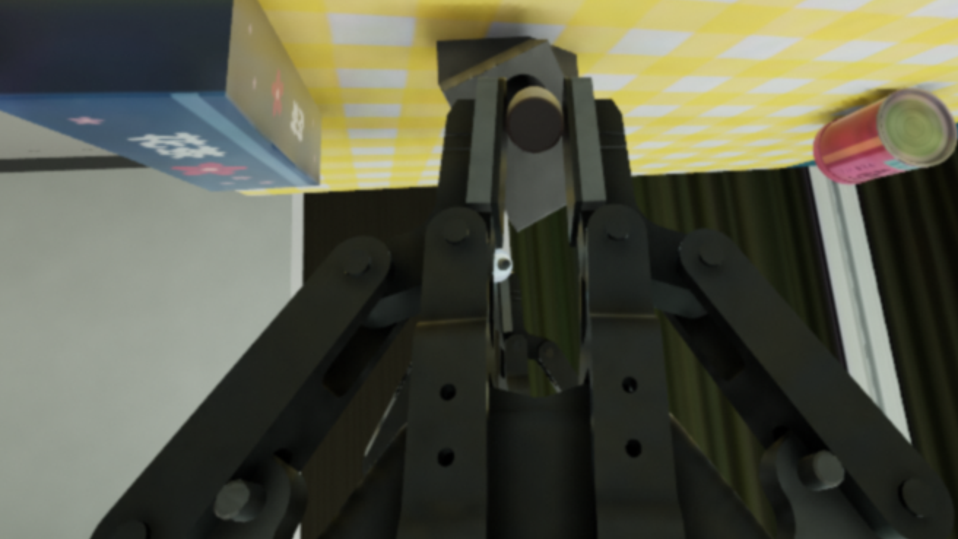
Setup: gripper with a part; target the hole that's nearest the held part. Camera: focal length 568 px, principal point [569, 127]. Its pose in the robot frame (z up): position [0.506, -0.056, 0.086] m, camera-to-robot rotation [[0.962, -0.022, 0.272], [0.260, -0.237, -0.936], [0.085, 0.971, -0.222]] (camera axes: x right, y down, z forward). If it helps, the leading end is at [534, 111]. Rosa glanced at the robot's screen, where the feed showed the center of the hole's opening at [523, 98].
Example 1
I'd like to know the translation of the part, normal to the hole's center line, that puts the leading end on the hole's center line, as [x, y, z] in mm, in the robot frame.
[-0.1, 0.9, -2.1]

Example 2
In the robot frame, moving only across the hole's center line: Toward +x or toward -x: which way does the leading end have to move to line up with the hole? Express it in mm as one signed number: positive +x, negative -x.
-0.1

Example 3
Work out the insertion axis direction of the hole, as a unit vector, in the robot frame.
[0.00, -0.93, -0.38]

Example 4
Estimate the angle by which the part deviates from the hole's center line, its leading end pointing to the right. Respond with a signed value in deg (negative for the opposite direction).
+12

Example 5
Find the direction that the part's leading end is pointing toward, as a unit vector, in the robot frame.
[0.21, -0.92, -0.32]

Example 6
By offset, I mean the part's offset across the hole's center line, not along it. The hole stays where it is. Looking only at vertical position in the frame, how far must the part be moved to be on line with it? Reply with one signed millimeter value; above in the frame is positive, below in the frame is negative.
+2.2 mm

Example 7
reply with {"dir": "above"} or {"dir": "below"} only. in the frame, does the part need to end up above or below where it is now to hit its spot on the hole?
{"dir": "above"}

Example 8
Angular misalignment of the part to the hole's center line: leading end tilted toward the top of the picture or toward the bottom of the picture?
down

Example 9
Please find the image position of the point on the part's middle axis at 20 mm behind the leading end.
[534, 115]

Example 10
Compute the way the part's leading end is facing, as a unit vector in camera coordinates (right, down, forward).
[-0.06, -0.09, 0.99]

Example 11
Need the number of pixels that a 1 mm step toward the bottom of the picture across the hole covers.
2.9

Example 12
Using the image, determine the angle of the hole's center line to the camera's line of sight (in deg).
13

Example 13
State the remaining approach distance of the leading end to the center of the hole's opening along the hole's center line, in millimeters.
Hard to tell when looking along the axis: about 9 to 30 mm. A side view would settle it.

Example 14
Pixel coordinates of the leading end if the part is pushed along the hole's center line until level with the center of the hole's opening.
[523, 105]

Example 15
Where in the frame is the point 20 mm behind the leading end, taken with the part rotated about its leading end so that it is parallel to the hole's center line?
[549, 119]
